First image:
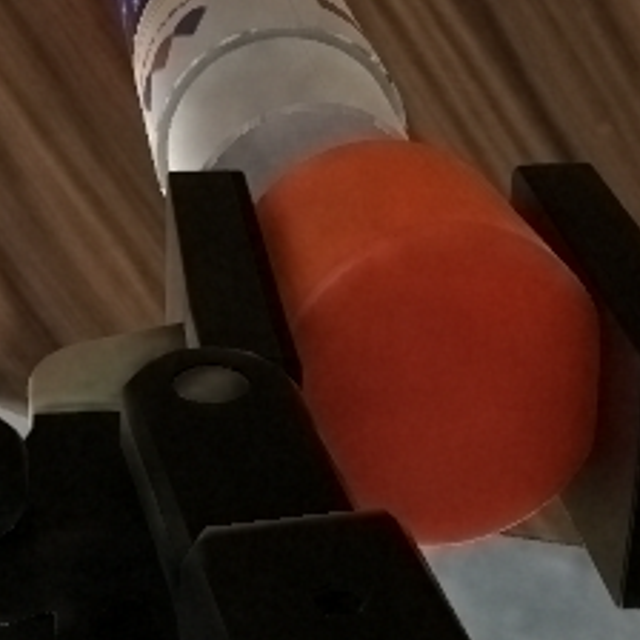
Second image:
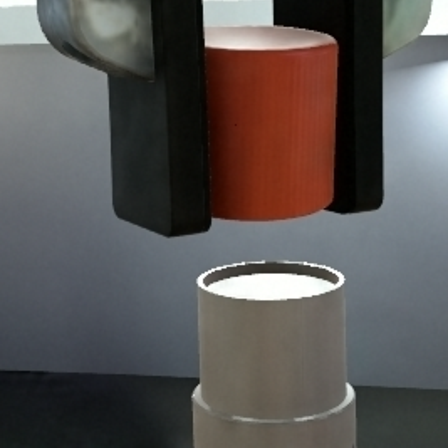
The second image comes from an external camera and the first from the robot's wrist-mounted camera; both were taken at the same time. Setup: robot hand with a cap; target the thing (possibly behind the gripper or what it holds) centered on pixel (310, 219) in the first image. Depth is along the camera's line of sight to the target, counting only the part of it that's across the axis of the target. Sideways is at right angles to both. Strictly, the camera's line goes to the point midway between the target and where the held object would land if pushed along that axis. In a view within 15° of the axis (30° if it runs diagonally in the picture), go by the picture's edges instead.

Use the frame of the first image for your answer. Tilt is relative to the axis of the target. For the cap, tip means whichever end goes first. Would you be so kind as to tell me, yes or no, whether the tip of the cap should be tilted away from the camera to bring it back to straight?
No

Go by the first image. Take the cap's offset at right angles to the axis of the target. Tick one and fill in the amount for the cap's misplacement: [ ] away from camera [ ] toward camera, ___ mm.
Away from camera, 1.7 mm

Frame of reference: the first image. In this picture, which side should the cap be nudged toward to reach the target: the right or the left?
It should be nudged toward the left.

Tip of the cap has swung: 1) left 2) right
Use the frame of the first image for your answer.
1
